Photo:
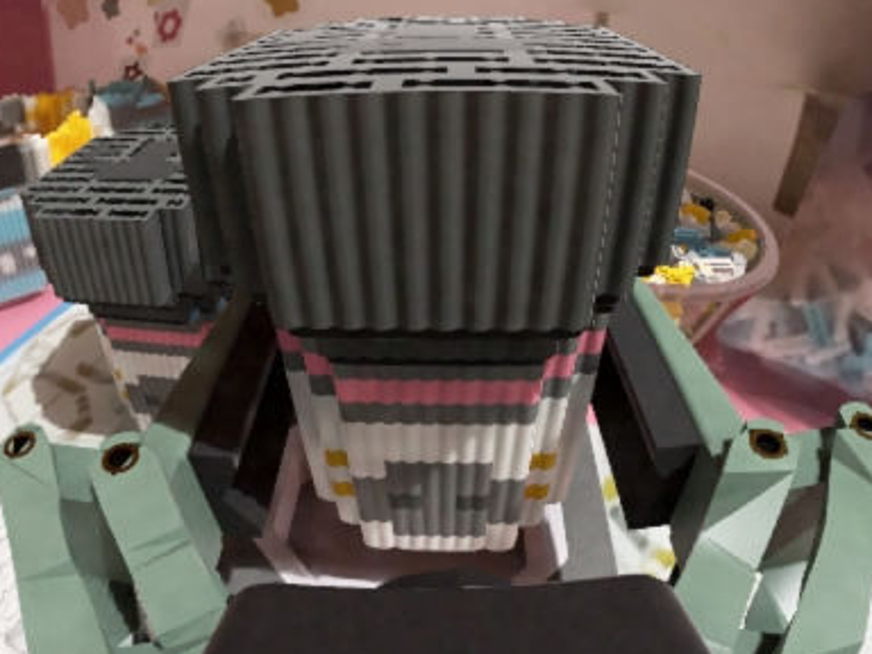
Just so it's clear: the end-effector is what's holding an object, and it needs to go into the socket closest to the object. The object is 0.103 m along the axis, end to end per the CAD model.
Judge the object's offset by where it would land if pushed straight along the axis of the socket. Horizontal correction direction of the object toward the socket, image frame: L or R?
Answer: L
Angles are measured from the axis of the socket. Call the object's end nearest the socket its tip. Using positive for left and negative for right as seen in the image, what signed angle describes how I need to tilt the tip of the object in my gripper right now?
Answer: 6°
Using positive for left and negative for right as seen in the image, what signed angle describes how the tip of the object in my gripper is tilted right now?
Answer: -6°
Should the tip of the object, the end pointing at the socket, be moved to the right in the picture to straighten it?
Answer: No
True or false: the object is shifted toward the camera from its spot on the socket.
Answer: False
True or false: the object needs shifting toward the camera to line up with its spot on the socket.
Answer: True
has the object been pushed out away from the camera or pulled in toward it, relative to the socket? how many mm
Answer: pushed out away from the camera, 7.1 mm
